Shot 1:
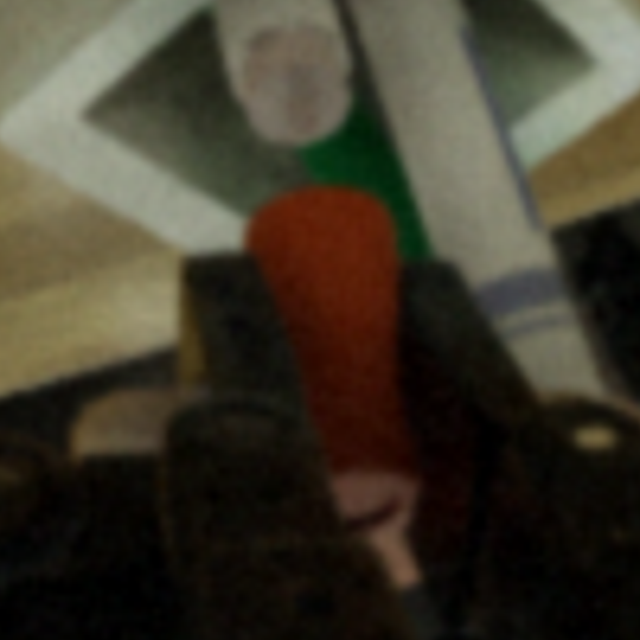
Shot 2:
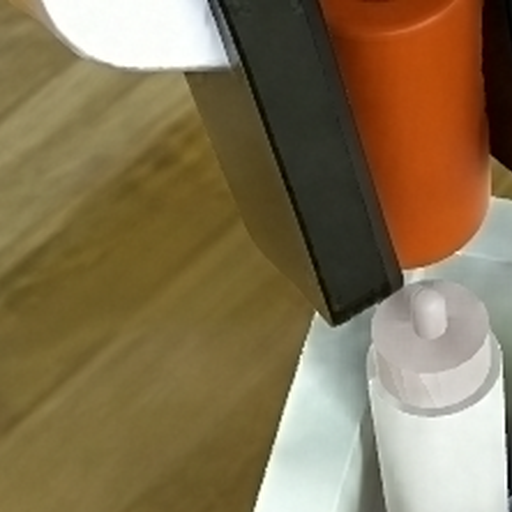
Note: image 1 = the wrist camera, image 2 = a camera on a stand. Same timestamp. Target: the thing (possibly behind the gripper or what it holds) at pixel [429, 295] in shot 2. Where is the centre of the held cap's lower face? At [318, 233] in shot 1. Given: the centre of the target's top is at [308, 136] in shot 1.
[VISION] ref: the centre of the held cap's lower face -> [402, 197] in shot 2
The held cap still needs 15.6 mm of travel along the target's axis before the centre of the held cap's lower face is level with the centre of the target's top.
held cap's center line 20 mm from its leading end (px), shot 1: [339, 393]
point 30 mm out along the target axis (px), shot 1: [370, 355]
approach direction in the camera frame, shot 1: [-0.09, -0.73, 0.68]
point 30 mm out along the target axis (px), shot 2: [449, 100]
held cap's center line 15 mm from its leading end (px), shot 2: [394, 99]
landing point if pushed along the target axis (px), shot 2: [395, 290]
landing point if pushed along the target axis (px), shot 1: [287, 125]
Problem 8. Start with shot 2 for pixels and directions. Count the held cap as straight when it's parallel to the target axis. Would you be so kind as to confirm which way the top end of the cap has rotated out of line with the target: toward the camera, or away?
Toward
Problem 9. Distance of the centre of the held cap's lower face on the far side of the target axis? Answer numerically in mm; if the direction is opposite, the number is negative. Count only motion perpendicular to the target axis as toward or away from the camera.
0.3
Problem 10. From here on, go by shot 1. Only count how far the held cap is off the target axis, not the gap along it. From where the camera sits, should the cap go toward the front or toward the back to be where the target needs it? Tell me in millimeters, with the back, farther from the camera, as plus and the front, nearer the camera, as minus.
+2.8 mm
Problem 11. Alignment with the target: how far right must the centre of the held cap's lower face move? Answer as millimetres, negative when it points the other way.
1.8
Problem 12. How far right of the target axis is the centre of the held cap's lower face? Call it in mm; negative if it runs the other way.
-1.8
